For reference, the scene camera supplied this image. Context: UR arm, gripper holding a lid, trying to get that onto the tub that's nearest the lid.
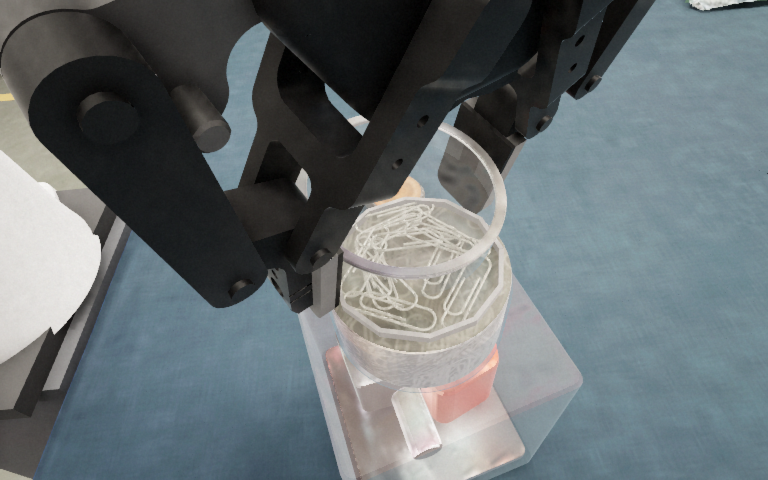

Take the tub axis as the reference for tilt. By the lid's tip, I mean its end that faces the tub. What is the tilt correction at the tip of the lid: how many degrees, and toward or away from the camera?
7° toward the camera
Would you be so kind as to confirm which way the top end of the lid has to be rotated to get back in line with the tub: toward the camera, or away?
Away
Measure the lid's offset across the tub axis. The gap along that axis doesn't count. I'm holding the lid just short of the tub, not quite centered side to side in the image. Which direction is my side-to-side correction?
Rightward.
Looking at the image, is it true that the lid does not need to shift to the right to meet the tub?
No
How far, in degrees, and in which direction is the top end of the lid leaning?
10° to the right
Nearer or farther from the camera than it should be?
farther
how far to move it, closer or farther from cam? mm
closer, 12.1 mm
